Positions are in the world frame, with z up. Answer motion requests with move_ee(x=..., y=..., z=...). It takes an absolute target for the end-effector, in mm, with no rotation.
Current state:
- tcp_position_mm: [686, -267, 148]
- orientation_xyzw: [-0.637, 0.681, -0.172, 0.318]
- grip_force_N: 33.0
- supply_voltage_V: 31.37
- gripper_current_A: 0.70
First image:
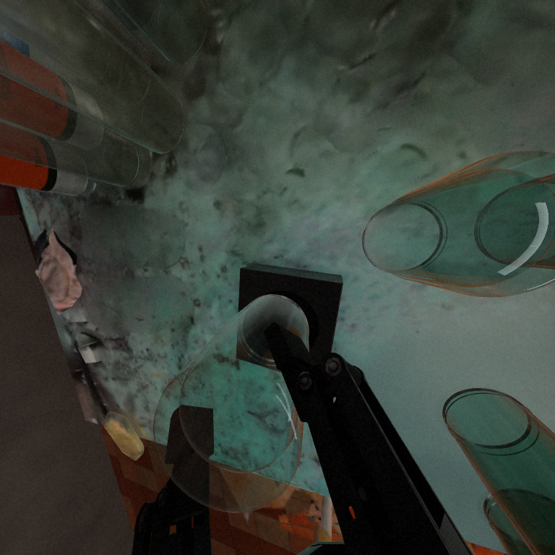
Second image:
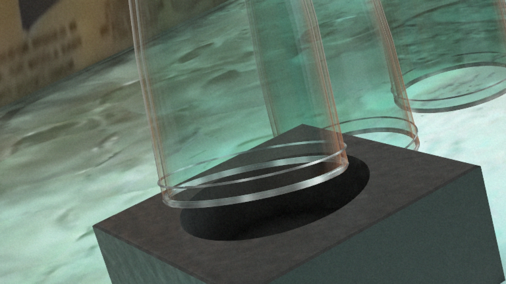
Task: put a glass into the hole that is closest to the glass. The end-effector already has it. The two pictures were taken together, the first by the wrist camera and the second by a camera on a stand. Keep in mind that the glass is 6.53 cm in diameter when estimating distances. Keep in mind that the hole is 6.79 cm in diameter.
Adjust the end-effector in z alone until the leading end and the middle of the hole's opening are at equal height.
move_ee(x=686, y=-267, z=141)
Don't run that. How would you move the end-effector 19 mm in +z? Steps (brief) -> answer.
Now at [686, -267, 148]
Move by [0, 0, 19]
x: 686 + 0 = 686
y: -267 + 0 = -267
z: 148 + 19 = 167
=> move_ee(x=686, y=-267, z=167)
